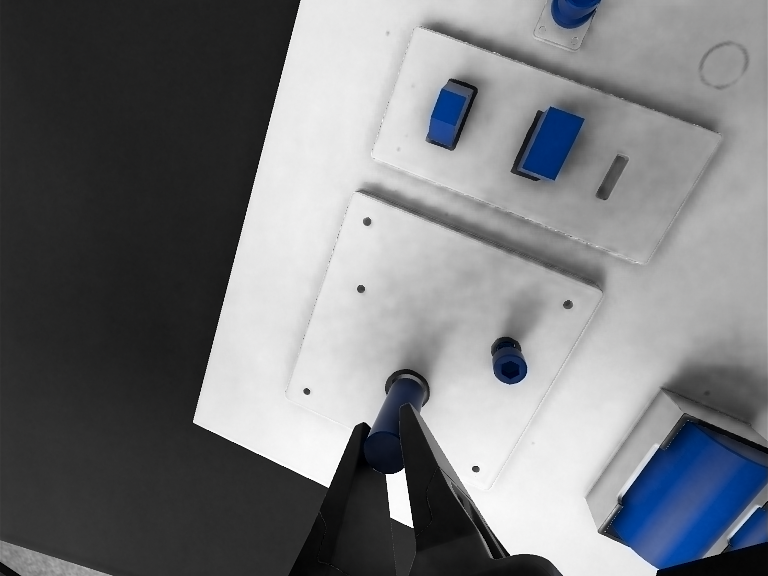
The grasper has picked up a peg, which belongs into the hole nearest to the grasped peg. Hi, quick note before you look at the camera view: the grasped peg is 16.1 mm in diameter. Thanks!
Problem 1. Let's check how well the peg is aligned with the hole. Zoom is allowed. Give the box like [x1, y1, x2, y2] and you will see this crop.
[340, 380, 480, 520]
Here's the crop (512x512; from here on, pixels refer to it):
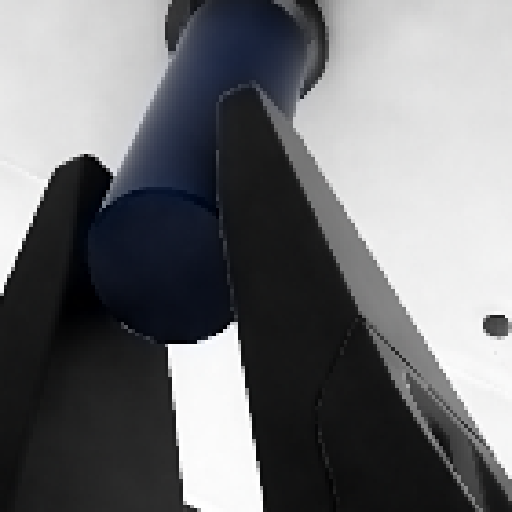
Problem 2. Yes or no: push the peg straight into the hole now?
No. Swing the peg's rear end 5.0° further from the camera, pivoting on its leading end. Then slide it straight in.
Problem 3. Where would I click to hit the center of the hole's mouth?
(246, 38)
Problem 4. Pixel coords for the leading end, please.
(245, 51)
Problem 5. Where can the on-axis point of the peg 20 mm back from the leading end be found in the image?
(218, 124)
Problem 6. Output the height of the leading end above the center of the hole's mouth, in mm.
2.5
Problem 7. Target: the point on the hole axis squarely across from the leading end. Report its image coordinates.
(243, 48)
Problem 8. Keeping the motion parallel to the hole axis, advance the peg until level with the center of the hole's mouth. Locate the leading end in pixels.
(247, 41)
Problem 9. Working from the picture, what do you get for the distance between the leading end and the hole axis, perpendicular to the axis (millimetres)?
0.4
